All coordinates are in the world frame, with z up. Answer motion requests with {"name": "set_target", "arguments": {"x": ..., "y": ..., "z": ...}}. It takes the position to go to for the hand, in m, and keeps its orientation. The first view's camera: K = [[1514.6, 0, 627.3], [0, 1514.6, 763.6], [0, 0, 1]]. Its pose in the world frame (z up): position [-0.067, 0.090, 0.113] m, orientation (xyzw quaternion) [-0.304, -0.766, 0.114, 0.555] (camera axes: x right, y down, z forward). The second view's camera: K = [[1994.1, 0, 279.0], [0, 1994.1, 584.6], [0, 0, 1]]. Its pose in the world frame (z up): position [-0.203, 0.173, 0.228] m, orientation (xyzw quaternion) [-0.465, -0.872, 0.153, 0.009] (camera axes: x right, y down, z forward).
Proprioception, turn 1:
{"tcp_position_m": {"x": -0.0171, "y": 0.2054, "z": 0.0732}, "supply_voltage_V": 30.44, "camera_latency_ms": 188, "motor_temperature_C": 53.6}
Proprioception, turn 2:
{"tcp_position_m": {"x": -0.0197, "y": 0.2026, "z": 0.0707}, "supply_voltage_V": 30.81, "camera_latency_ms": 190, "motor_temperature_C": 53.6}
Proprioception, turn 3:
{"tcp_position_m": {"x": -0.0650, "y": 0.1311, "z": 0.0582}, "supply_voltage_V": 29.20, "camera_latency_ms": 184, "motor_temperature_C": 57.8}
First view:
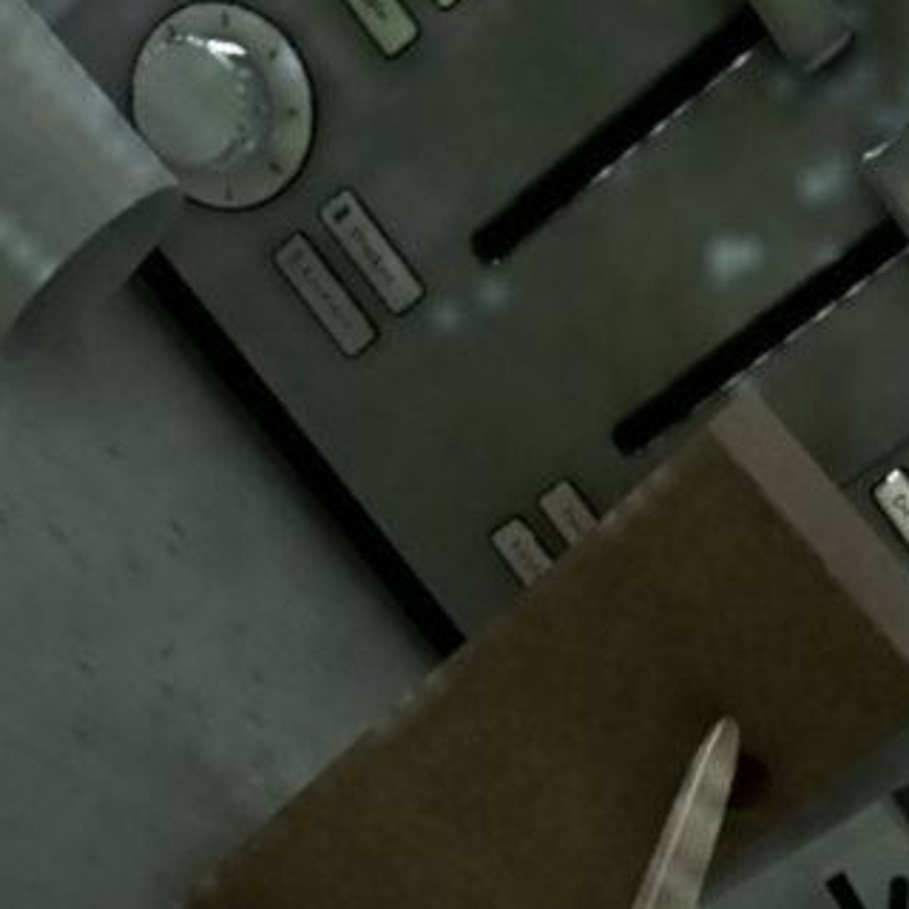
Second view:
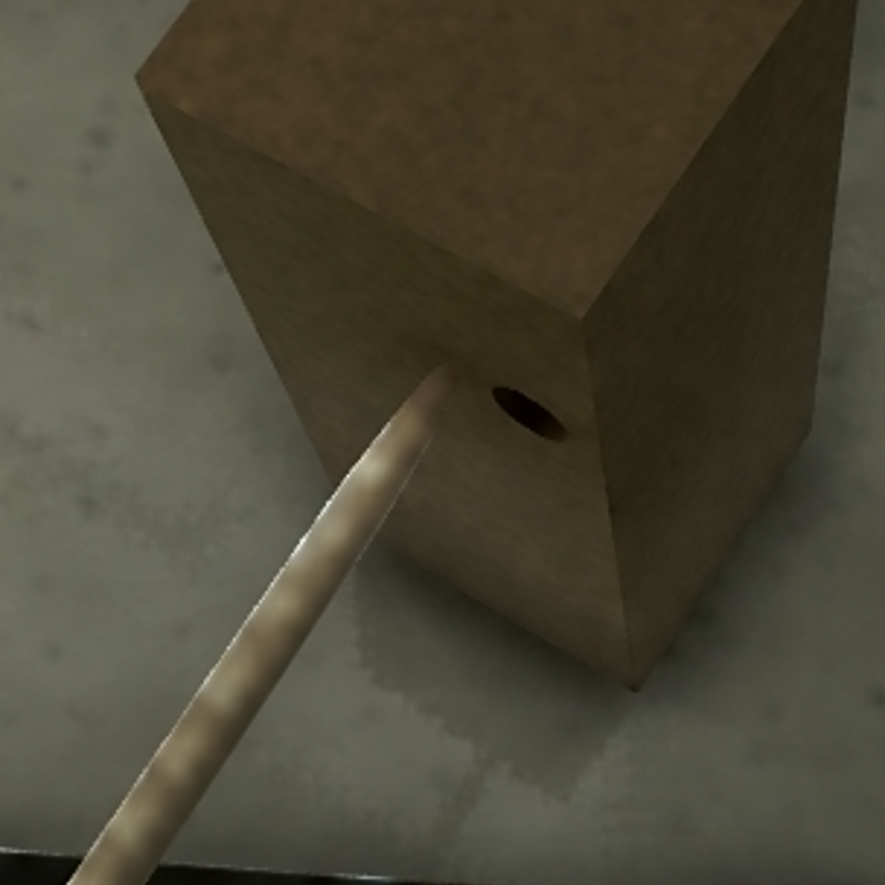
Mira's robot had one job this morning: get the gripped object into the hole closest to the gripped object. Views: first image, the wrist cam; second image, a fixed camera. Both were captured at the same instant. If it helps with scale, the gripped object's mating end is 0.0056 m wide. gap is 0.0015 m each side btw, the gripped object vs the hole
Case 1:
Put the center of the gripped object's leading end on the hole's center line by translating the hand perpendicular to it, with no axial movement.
{"name": "set_target", "arguments": {"x": -0.0650, "y": 0.1389, "z": 0.0544}}
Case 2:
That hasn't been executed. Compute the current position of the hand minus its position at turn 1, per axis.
{"x": -0.0479, "y": -0.0743, "z": -0.0150}
